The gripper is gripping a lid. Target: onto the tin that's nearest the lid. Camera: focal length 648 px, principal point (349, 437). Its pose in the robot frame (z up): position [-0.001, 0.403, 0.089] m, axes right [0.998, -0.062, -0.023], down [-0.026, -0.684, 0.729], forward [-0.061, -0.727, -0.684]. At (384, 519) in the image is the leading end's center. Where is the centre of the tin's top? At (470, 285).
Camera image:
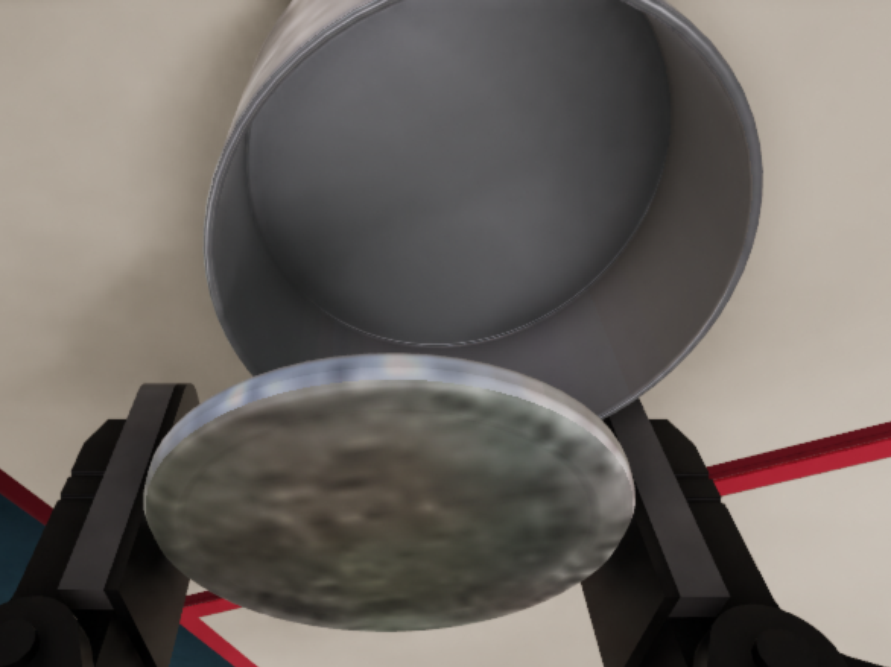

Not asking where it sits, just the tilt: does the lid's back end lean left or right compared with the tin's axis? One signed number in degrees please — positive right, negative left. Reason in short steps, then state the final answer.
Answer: Leading end at (384, 519)
10 mm back along its center line: (386, 593)
If it were straight, that would be at (386, 589)
The difference has a component of 0.7 px left
At about 8.6 px/mm, that's 0.7 / 8.6 = 0.1 mm
Its back end leans asin(0.1 / 10) = 1° that way, so its leading end points right
So: -1
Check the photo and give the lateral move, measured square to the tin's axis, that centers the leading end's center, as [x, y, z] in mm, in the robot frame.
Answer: [9.9, 26.3, 0.0]
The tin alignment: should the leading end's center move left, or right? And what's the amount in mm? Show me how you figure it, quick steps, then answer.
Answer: Leading end at (384, 519), tin at (470, 285)
Gap along the axis ≈ 11.5 mm
Pushed straight on, it lands at (383, 451)
Its miss has a component of 97.7 px left
Scale that way ≈ 8.19 px/mm
Offset = 97.7 / 8.19 = 11.9 mm
So: right, 11.9 mm
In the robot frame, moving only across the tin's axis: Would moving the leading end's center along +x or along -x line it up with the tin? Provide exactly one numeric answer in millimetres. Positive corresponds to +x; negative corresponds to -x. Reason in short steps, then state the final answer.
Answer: Move right ≈ 11.9 mm, along [1.00, 0.08, 0.00]
Move to the far side ≈ -25.5 mm, along [0.08, -1.00, 0.00]
x: 11.9 × 1.0 + -25.5 × 0.08 = 9.9 mm
So: 9.9
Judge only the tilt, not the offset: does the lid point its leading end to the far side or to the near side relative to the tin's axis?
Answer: near side
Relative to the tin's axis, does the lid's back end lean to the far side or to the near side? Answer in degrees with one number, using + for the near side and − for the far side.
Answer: -5
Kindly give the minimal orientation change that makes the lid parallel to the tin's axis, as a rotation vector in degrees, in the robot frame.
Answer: [-5, 0, 0]
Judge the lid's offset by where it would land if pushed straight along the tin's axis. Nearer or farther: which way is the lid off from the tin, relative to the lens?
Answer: Farther
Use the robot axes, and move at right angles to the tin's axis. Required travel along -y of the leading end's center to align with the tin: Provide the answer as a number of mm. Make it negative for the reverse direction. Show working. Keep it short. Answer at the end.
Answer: Move right ≈ 11.9 mm, along [1.00, 0.08, 0.00]
Move to the far side ≈ -25.5 mm, along [0.08, -1.00, 0.00]
y: 11.9 × 0.08 + -25.5 × -1.0 = 26.5 mm
So: -26.5
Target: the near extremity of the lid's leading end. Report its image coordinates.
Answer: (353, 353)
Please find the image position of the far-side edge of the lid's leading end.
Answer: (402, 613)
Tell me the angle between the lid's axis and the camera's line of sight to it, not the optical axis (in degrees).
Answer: 59°
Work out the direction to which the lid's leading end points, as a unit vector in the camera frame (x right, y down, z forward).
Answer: [0.02, -0.78, 0.62]
